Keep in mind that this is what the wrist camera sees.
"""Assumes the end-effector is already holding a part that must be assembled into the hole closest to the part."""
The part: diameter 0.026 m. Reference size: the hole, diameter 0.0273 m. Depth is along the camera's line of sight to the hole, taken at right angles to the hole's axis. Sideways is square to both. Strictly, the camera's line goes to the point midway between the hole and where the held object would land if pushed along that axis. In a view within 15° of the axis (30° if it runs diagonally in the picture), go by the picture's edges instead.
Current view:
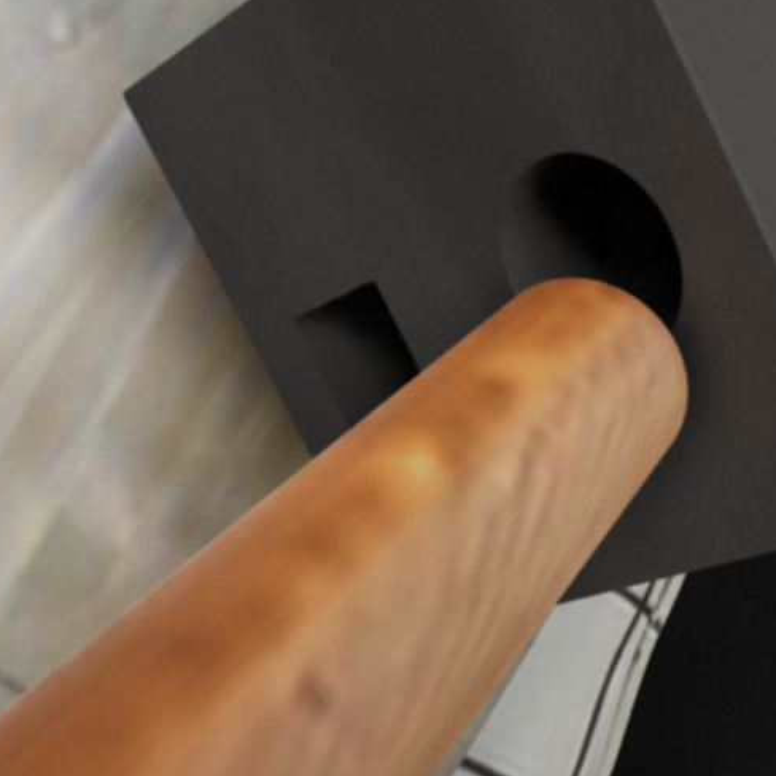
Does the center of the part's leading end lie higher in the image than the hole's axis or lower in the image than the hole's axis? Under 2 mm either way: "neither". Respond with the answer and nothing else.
lower
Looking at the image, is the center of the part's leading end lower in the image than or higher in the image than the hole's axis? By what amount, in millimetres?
lower, 12.1 mm
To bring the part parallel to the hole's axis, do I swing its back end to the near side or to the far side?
far side
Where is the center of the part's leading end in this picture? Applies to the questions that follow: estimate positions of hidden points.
(586, 378)
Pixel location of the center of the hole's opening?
(588, 261)
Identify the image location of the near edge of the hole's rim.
(663, 215)
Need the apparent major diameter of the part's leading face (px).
215 px
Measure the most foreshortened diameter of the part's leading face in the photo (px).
190 px
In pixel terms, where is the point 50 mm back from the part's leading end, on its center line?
(413, 560)
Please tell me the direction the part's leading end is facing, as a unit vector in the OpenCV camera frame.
[0.24, -0.33, 0.91]
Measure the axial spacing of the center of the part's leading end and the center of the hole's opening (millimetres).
6.6 mm
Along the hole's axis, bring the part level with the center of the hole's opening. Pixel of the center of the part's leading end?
(617, 359)
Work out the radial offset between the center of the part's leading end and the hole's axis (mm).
12.8 mm
